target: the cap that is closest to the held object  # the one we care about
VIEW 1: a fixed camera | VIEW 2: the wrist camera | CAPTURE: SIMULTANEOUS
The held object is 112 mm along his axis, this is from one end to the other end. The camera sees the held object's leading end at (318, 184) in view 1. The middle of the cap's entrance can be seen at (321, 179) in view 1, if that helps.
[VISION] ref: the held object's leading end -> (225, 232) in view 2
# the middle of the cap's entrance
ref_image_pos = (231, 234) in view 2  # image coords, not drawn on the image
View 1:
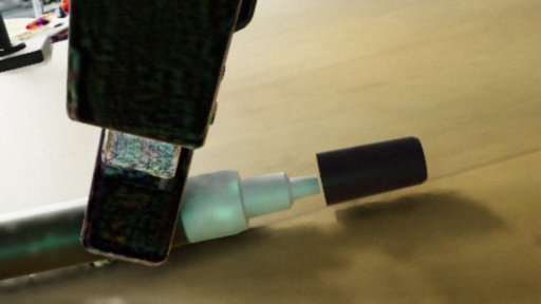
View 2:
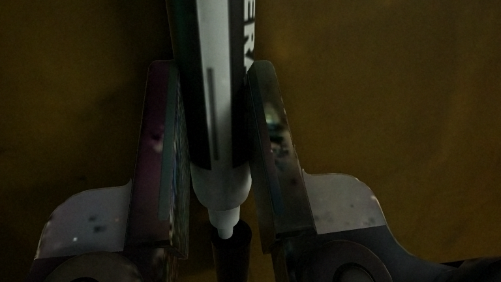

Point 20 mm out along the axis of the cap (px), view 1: (247, 195)
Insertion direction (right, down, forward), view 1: [0.98, -0.21, -0.05]
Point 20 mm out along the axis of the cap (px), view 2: (230, 192)
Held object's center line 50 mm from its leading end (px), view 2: (217, 101)
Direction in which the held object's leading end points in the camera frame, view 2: [-0.02, 0.83, 0.56]
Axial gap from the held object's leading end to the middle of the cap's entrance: 1 mm
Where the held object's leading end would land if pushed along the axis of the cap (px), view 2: (225, 234)
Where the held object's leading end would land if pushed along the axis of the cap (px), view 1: (322, 183)

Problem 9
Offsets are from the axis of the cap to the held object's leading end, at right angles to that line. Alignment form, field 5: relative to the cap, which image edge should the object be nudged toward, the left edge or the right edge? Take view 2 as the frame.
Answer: Right edge

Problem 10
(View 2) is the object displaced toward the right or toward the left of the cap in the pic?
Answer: toward the left

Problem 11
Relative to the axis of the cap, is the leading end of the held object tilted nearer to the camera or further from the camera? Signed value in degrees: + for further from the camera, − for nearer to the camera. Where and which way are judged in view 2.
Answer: 0.8

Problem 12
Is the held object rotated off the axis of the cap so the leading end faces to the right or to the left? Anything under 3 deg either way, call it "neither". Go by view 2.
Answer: neither
